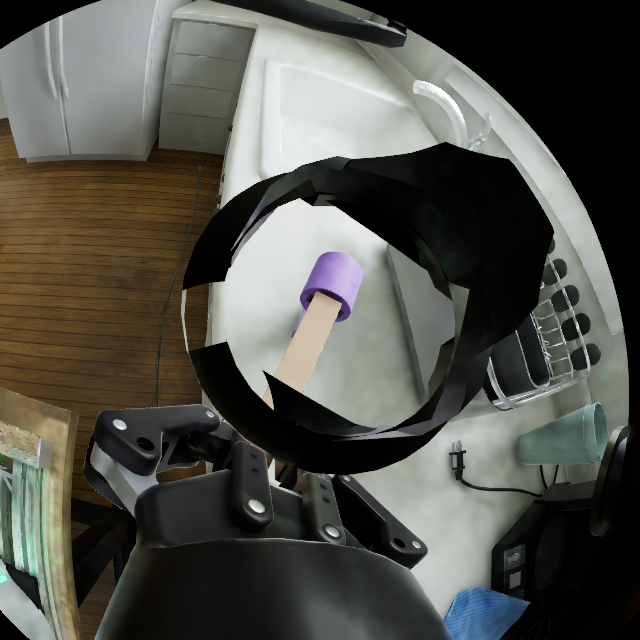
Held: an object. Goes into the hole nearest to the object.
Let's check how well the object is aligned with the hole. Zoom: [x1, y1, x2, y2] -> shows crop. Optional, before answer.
[240, 240, 380, 380]
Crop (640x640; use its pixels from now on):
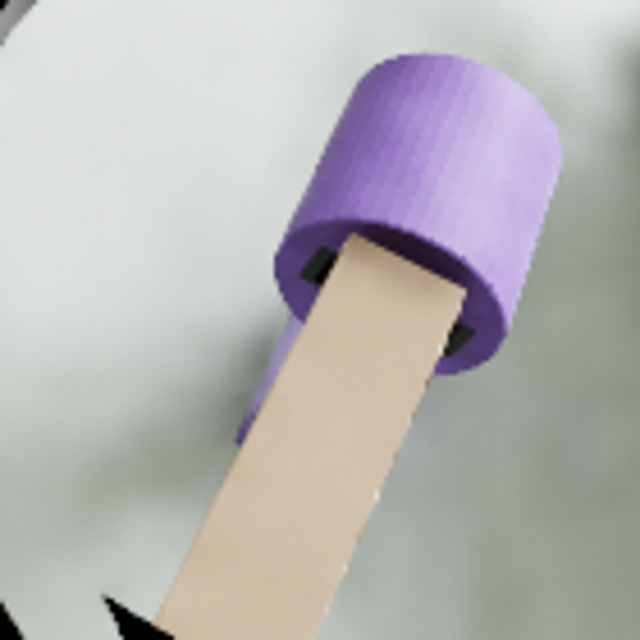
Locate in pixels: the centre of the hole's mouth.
(387, 303)
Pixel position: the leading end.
(405, 268)
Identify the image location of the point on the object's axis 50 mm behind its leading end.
(290, 511)
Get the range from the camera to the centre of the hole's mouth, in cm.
24.4 cm
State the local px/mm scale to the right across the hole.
5.6
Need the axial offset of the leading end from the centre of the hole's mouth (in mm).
1.9 mm
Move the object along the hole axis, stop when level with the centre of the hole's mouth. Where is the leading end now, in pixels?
(408, 260)
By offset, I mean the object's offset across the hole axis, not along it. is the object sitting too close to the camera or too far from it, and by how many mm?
too close to the camera, 14.3 mm
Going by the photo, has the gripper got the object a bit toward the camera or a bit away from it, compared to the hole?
A bit toward the camera, 14.3 mm.
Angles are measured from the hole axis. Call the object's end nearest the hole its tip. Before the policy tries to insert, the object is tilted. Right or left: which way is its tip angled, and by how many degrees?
Right, 3.1 degrees
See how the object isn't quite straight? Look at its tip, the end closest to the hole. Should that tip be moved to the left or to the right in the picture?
Left
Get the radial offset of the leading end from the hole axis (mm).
14.3 mm
